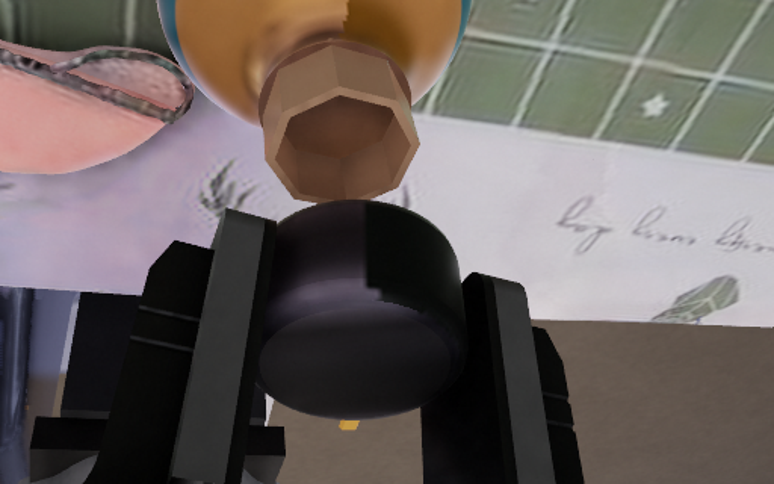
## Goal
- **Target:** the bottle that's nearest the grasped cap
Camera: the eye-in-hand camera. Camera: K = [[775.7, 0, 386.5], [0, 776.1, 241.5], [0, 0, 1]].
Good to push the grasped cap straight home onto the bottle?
No. Swing the grasped cap's back end 6 degrees right, pivoting on its leading end. Move the grasped cap 5.1 mm to the near side. Then guide it straight on.
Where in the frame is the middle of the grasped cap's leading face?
[355, 266]
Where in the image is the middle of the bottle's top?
[342, 152]
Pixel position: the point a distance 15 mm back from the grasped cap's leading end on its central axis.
[355, 351]
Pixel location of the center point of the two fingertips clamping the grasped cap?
[354, 319]
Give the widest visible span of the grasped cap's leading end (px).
203 px
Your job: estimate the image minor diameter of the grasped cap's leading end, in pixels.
136 px
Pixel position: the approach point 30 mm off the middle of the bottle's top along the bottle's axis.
[365, 295]
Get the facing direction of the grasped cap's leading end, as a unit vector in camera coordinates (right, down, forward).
[-0.03, -0.72, 0.69]
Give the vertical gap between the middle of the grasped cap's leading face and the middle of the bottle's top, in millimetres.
20.0 mm
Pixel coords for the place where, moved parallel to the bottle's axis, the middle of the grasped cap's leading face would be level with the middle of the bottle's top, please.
[341, 177]
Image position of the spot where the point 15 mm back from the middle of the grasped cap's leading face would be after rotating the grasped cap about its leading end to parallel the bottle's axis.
[368, 349]
